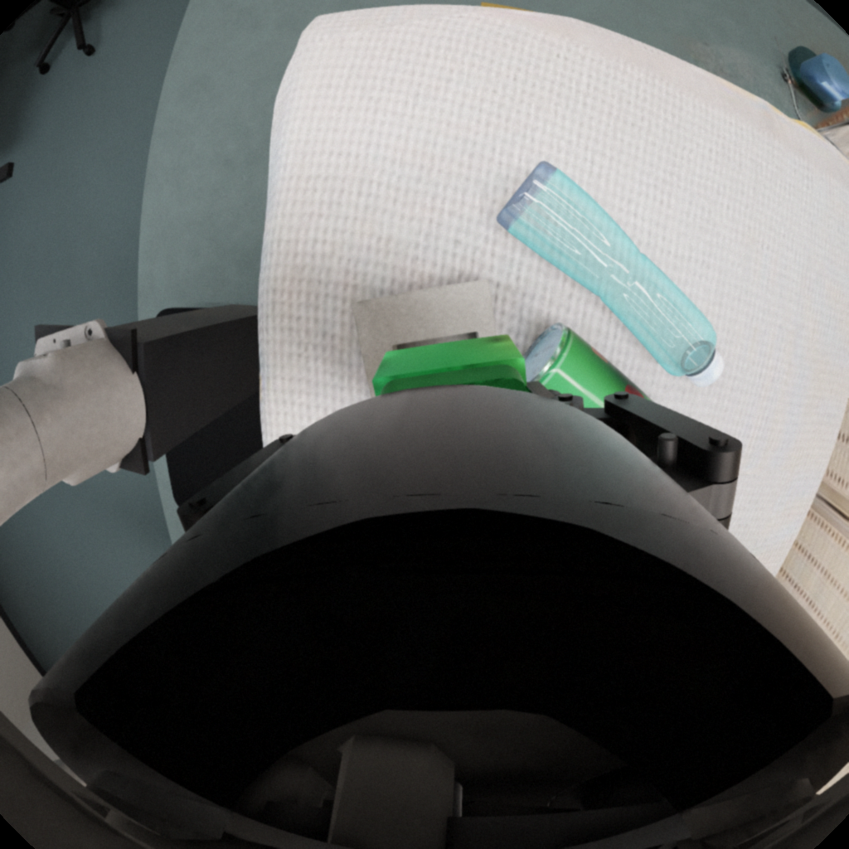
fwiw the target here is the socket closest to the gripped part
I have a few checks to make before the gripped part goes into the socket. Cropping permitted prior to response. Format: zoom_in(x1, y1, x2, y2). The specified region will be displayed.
zoom_in(330, 270, 610, 550)
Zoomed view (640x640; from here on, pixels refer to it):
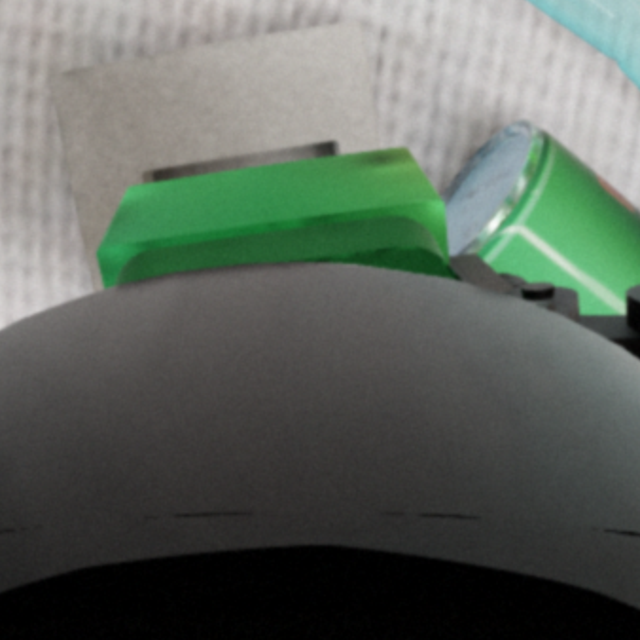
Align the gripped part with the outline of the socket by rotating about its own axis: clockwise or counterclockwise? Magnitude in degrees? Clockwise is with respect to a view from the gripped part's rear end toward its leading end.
Counterclockwise, 0.6°
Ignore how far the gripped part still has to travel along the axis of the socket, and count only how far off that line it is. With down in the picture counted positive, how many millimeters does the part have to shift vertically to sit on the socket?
10.6 mm
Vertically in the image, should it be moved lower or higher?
Lower
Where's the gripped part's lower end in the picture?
(286, 296)
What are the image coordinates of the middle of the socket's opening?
(255, 251)
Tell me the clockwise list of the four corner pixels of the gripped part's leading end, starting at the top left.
(125, 187), (408, 146), (429, 397), (177, 430)
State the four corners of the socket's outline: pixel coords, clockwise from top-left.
(141, 171), (338, 139), (364, 328), (177, 356)
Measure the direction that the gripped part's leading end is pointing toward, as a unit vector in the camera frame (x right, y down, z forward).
[0.04, -0.44, 0.90]
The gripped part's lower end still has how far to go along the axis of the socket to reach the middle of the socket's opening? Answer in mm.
Unclear when looking along the axis: about 74 to 104 mm. A look from the side would help.
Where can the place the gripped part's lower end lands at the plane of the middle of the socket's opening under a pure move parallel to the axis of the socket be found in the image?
(278, 219)
